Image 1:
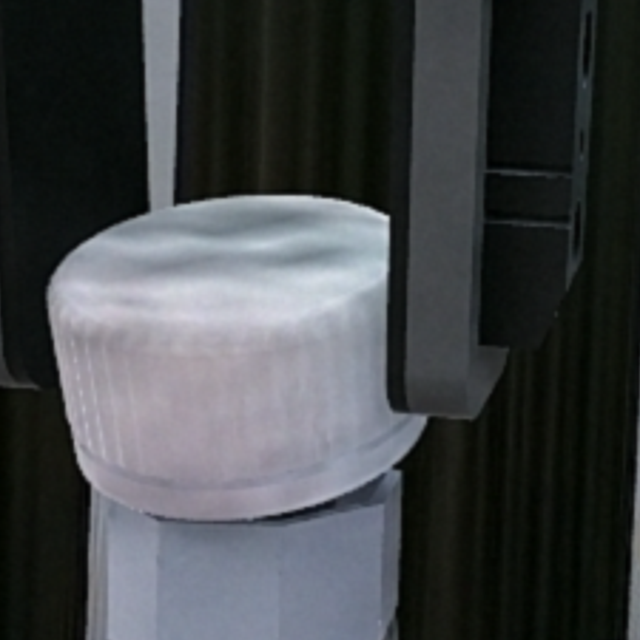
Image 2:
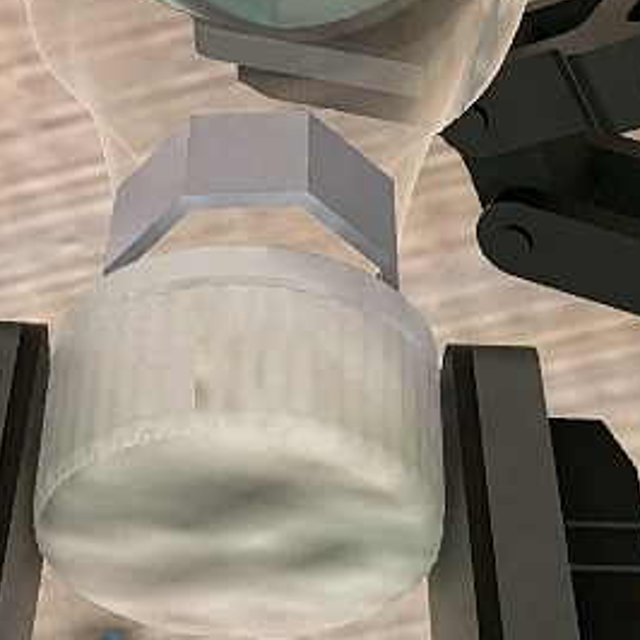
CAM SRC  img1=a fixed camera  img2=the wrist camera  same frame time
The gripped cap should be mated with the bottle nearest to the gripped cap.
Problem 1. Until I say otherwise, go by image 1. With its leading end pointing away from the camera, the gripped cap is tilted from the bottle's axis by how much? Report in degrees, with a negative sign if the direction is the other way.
18

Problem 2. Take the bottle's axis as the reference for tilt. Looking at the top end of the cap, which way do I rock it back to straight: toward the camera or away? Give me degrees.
Away from the camera, 18°

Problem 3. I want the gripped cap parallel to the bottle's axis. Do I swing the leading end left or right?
Left

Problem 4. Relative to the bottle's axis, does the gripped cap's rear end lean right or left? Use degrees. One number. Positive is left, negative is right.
6
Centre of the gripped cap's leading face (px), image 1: [259, 416]
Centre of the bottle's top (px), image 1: [263, 481]
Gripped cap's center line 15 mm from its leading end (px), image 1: [244, 270]
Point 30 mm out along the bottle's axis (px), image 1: [273, 162]
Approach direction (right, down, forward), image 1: [-0.04, 1.00, 0.04]
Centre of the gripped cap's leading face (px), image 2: [244, 362]
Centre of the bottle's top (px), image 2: [253, 319]
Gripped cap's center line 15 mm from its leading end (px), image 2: [238, 525]
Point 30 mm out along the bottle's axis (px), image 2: [242, 562]
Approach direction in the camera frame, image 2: [0.01, -0.49, 0.87]
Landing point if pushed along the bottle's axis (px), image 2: [247, 319]
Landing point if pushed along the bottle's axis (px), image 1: [257, 481]

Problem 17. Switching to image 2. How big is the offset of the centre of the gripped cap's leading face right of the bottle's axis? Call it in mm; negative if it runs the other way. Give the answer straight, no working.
-0.6
